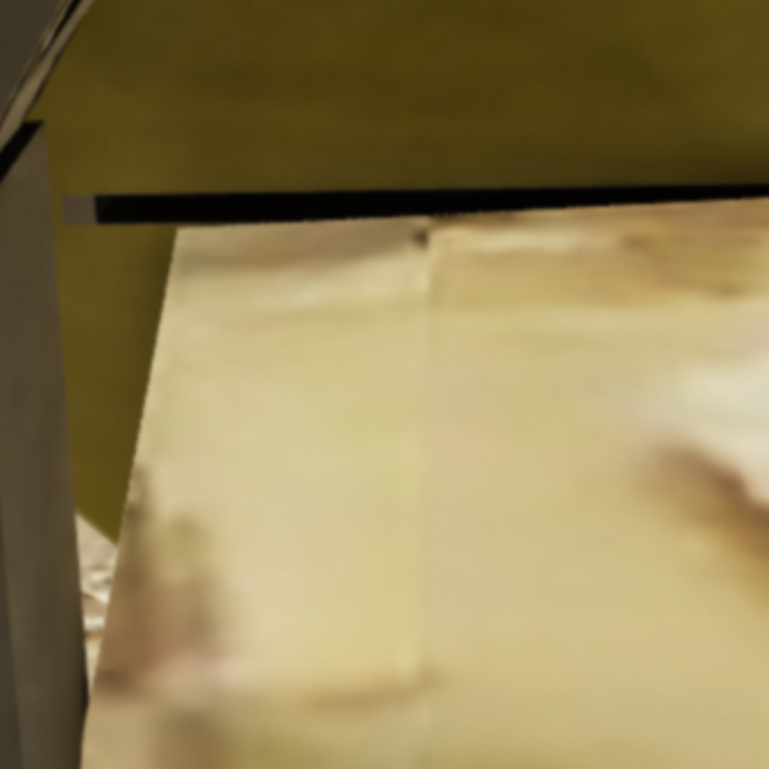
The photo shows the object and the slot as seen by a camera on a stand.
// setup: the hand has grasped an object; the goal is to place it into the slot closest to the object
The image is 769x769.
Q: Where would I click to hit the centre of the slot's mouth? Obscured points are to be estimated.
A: (464, 204)

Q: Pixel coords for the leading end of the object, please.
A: (558, 218)

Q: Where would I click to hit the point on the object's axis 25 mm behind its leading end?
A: (627, 402)

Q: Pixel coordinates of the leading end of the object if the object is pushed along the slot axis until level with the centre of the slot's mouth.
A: (556, 180)

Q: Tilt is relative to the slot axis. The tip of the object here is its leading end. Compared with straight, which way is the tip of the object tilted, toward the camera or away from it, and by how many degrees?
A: Toward the camera, 6.7°

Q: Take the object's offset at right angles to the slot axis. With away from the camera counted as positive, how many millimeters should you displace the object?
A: 2.3 mm

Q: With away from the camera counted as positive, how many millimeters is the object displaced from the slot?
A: -2.3 mm

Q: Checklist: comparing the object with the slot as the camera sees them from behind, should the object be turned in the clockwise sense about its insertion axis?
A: No

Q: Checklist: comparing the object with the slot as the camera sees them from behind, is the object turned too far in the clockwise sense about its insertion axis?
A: Yes

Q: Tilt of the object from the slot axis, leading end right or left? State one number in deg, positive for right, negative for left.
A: -9.2
